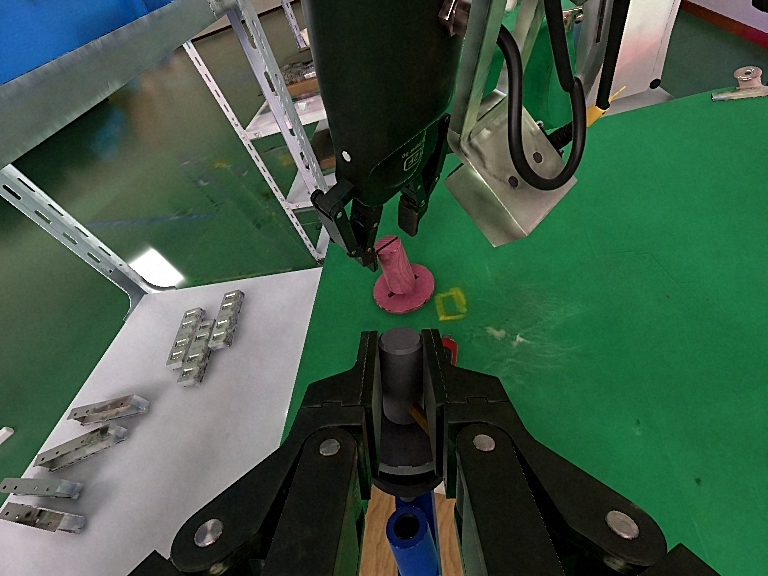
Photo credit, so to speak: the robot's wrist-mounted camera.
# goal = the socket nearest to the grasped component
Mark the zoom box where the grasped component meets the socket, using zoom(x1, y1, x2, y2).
zoom(330, 420, 470, 560)
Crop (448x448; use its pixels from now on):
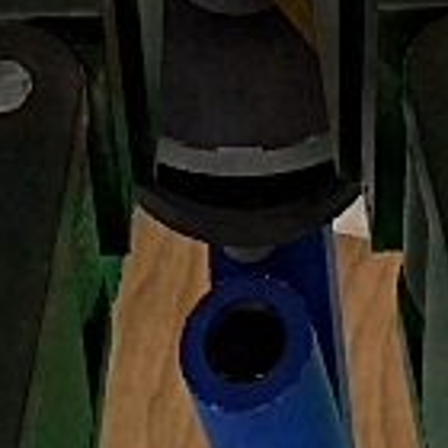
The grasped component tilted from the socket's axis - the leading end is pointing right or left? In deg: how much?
9.0° left
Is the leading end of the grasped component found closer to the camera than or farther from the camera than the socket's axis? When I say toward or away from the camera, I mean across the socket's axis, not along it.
farther
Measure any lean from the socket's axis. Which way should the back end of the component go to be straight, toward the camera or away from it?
Away from the camera, by 9.6°.
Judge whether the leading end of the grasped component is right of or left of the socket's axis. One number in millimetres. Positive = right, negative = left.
+4
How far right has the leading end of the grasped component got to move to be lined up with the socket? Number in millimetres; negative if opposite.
-4
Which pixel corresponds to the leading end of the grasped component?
(247, 234)
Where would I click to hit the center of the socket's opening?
(245, 338)
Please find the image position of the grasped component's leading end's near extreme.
(257, 264)
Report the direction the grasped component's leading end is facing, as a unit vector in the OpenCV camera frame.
[0.06, 0.89, 0.46]
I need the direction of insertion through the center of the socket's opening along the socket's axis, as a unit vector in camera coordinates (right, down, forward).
[0.25, 0.91, 0.33]
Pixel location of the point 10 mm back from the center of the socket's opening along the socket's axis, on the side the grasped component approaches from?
(226, 283)
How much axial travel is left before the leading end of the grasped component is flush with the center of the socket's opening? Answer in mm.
5 mm
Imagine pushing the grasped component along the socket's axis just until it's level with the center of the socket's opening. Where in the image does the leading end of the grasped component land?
(257, 263)
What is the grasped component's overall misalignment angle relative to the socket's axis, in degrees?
13.2
